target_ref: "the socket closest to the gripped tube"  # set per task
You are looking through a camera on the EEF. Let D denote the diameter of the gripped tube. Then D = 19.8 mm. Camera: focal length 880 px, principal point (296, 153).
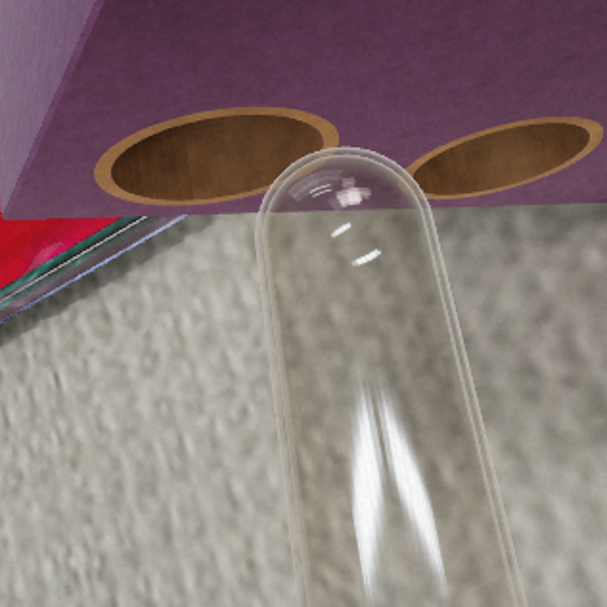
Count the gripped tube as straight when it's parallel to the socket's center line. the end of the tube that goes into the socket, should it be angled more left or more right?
left
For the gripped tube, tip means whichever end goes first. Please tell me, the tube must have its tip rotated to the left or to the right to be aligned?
To the left.
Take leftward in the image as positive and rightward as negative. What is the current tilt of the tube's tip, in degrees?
-2°
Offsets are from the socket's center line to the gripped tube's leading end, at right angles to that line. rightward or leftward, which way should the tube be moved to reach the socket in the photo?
leftward
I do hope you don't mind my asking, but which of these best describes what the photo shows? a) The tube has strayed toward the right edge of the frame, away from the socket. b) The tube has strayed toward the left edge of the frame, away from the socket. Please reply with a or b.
a
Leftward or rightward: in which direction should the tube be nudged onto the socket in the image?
Leftward
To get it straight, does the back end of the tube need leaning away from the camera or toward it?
Away from the camera
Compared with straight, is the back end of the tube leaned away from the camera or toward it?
Toward the camera
